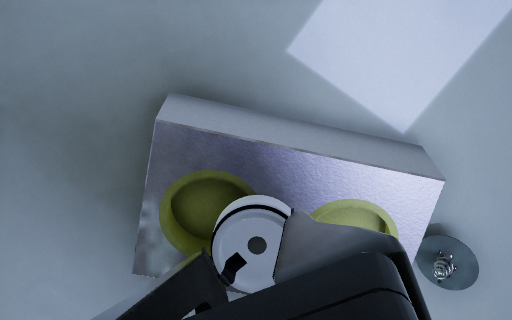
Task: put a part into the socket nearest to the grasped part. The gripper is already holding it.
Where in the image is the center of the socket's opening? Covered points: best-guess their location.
(211, 217)

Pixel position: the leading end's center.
(258, 236)

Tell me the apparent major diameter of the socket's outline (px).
90 px

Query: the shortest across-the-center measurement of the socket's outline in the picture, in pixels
78 px

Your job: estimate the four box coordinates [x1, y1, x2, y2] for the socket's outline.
[166, 177, 256, 255]

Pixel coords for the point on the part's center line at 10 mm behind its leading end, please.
(256, 249)

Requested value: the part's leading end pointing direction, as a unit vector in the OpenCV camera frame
[0.05, -0.22, 0.97]

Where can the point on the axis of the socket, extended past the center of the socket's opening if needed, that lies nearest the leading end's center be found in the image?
(209, 226)

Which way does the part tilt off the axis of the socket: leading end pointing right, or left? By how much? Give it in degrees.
Right, 3.4°

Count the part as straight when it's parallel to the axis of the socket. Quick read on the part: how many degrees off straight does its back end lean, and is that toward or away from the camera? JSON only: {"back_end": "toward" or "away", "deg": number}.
{"back_end": "toward", "deg": 10.1}

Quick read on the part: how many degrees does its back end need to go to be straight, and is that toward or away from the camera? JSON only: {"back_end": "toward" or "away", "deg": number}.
{"back_end": "away", "deg": 10.1}

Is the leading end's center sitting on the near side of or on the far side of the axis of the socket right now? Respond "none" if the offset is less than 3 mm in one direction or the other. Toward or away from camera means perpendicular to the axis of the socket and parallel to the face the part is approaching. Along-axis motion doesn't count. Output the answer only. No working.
none

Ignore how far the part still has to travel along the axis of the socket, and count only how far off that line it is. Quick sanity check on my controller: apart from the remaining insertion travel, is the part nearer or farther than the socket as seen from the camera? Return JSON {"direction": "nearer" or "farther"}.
{"direction": "farther"}
